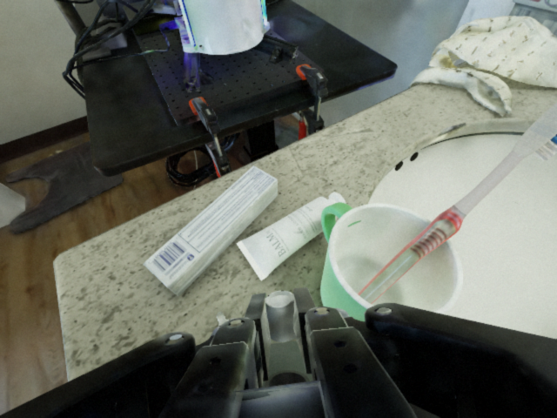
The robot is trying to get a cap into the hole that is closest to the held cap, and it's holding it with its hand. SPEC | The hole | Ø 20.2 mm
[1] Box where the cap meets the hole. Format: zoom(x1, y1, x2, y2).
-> zoom(180, 218, 380, 418)
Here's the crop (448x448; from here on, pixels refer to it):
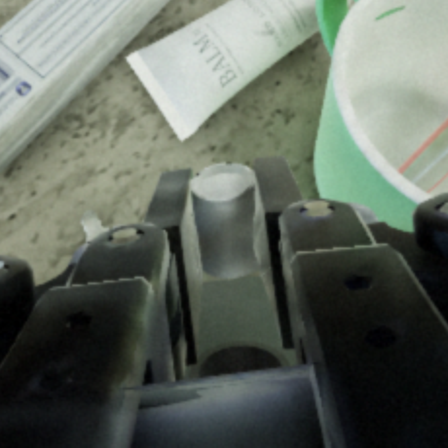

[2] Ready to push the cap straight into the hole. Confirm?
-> No. Swing the cap's tail end 4° right and 15° away from the camera, pivoting on its leading end. Move the cap 12.9 mm away from the camera. Then guide it straight in.

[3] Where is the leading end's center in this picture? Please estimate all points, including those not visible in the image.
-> (234, 252)

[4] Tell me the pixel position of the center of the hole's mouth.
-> (240, 370)

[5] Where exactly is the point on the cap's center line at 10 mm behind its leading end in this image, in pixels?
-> (228, 211)

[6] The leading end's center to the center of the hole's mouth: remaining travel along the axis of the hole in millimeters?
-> 33.2 mm

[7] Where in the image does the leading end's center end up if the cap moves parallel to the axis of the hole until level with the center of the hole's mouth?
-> (244, 408)

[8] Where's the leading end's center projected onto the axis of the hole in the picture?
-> (231, 229)

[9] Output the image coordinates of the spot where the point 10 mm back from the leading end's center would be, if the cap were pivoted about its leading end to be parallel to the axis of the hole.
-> (231, 205)
